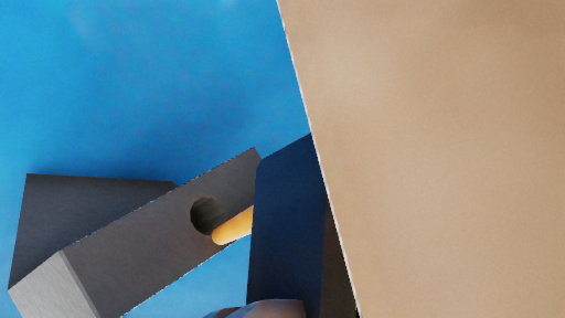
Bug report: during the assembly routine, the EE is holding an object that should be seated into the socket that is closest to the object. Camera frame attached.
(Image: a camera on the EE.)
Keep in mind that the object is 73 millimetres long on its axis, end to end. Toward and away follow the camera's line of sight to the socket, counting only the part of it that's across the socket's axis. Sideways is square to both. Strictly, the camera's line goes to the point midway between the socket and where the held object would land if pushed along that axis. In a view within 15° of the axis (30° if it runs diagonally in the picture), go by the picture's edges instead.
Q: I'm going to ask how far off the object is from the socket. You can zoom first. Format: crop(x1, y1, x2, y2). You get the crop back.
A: crop(120, 168, 270, 318)
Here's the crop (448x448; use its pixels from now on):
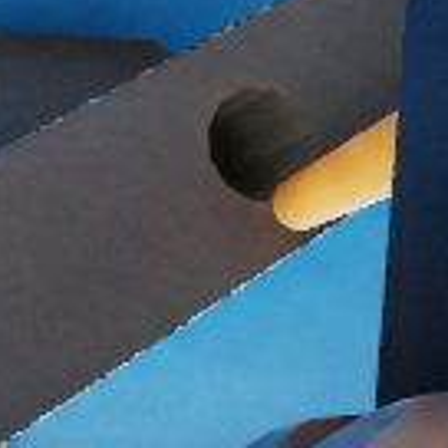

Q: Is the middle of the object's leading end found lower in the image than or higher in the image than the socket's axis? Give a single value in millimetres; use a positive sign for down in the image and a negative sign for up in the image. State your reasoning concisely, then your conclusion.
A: Leading end at (292, 206), socket at (261, 144)
Gap along the axis ≈ 0.9 mm
Pushed straight in, it lands at (286, 209)
Its miss has a component of 69.1 px down in the image
Scale that way ≈ 13.31 px/mm
Offset = 69.1 / 13.31 = 5.2 mm
Answer: +5.2
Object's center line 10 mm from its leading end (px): (363, 170)
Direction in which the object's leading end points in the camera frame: [-0.58, 0.35, 0.73]
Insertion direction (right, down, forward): [-0.55, 0.32, 0.77]
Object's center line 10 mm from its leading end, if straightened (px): (358, 175)
